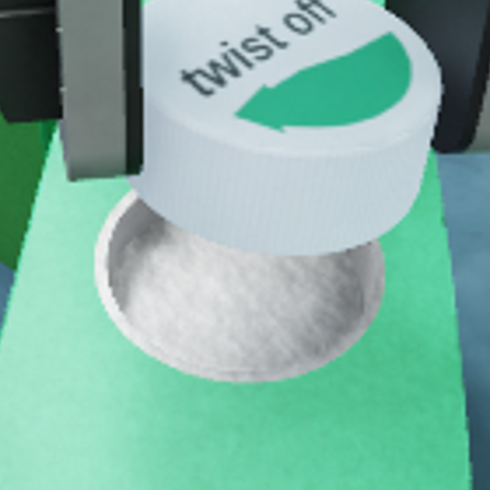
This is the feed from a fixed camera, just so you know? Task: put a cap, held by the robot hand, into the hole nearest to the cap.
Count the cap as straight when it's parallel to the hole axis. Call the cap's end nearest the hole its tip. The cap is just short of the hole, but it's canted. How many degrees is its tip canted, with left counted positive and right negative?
+3°

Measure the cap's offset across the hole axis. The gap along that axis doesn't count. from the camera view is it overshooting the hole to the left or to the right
to the right

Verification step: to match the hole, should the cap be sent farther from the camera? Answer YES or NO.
YES

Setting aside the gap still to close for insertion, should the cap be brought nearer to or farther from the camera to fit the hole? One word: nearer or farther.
farther

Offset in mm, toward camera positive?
3.0 mm

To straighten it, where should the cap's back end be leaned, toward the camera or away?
It should be leaned toward the camera.

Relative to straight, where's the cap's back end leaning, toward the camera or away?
It's leaning away from the camera.

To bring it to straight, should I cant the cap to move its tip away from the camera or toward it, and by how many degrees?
Tip away from the camera, 4°
